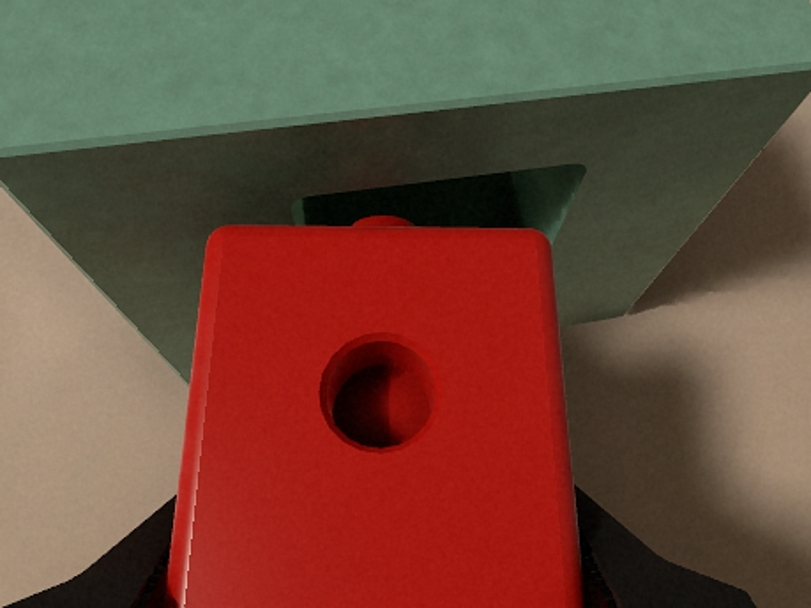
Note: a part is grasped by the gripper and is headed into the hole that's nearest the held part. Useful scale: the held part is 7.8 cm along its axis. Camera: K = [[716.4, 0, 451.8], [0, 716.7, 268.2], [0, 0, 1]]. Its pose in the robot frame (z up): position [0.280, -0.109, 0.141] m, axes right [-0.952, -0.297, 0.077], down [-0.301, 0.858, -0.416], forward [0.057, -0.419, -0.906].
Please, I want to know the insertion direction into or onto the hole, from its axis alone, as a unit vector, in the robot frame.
[0.48, -0.88, 0.00]

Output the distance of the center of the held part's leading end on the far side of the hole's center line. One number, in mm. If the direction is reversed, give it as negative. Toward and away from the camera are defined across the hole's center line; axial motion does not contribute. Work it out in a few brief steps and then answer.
Leading end at x=384, y=224, hole at x=435, y=247
Gap along the axis ≈ 1.1 mm
Pushed straight in, it lands at x=382, y=217
Its miss has a component of 39.5 px to the near side
Scale that way ≈ 3.33 px/mm
Offset = 39.5 / 3.33 = 11.9 mm
Final answer: -11.9

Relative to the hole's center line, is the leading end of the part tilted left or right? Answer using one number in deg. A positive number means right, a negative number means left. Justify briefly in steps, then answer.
Leading end at x=384, y=224
30 mm back along its center line: x=381, y=467
If it were straight, that would be at x=425, y=461
The difference has a component of 44.2 px left
At about 9.09 px/mm, that's 44.2 / 9.09 = 4.9 mm
Its rear end leans asin(4.9 / 30) = 9° that way, so its leading end points right
Final answer: +9

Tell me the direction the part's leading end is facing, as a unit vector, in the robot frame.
[0.33, -0.94, 0.02]

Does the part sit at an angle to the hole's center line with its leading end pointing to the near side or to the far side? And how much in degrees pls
0°

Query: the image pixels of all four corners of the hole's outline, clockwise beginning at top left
x=288, y=198, x=591, y=161, x=535, y=281, x=316, y=313

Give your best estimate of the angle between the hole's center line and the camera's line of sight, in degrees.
65°

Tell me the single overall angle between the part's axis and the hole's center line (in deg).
9°
